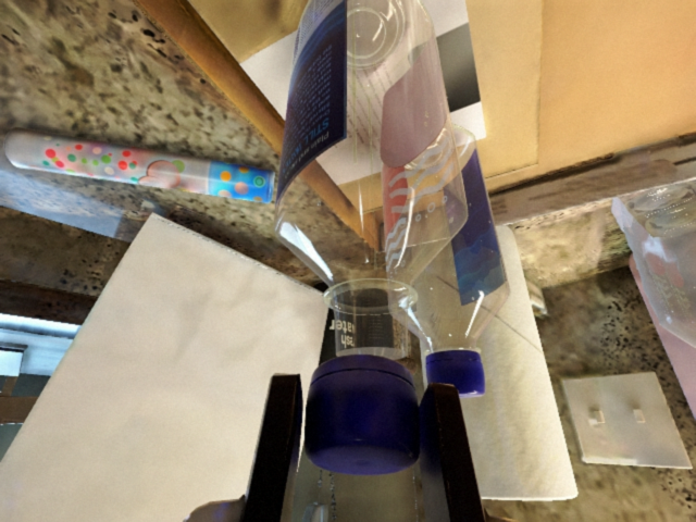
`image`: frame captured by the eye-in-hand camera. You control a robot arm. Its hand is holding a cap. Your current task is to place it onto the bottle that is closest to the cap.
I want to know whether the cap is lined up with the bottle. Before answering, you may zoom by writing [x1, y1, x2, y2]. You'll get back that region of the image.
[270, 300, 450, 480]
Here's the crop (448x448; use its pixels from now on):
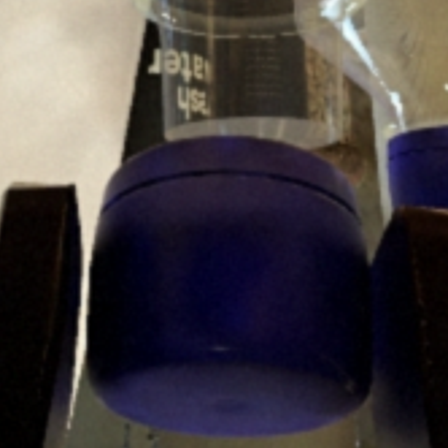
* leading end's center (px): (229, 197)
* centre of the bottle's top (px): (252, 137)
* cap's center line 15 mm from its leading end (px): (228, 331)
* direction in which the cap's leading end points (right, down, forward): [0.03, -0.70, 0.71]
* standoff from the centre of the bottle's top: 7.6 mm
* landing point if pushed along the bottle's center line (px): (227, 132)

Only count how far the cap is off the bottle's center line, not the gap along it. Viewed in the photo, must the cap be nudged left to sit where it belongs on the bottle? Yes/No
No

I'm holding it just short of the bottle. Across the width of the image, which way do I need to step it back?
To the right.

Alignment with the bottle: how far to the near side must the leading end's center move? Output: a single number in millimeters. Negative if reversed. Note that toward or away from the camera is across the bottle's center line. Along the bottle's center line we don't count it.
-3.5

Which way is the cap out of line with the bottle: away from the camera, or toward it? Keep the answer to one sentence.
It is out of line toward the camera.

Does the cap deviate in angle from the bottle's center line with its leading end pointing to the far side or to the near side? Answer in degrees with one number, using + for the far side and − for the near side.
19

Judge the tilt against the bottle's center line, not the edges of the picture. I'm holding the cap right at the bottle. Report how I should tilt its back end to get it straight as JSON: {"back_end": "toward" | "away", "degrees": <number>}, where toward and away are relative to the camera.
{"back_end": "away", "degrees": 19}
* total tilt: 19 degrees
